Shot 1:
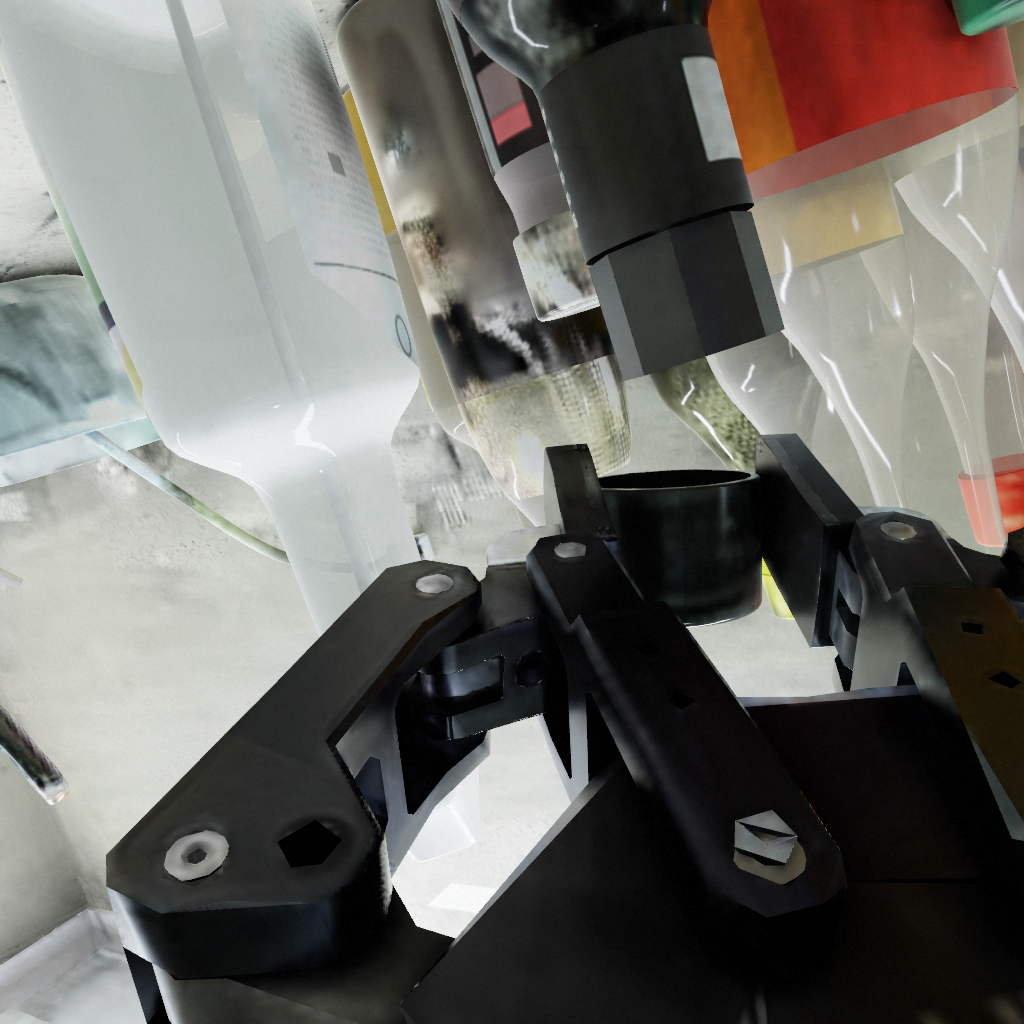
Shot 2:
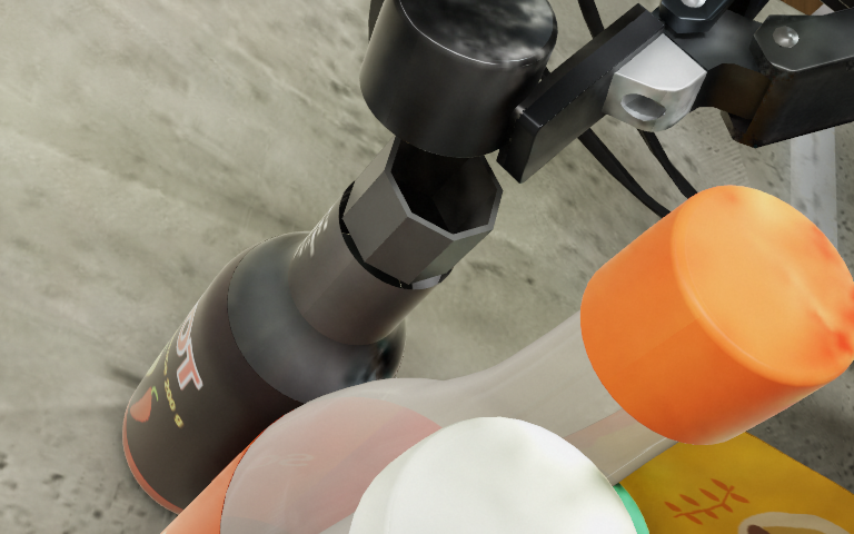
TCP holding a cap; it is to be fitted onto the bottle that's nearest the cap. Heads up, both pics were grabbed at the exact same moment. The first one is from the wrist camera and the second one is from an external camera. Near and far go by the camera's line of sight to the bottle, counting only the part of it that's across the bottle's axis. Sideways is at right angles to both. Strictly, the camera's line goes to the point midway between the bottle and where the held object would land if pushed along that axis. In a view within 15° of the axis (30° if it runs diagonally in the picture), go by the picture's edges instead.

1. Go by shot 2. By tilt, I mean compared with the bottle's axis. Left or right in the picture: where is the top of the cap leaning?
Left

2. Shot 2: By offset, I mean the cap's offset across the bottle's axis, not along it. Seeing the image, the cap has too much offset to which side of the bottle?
The left

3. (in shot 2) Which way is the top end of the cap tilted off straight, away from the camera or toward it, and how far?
Away from the camera, 3 degrees
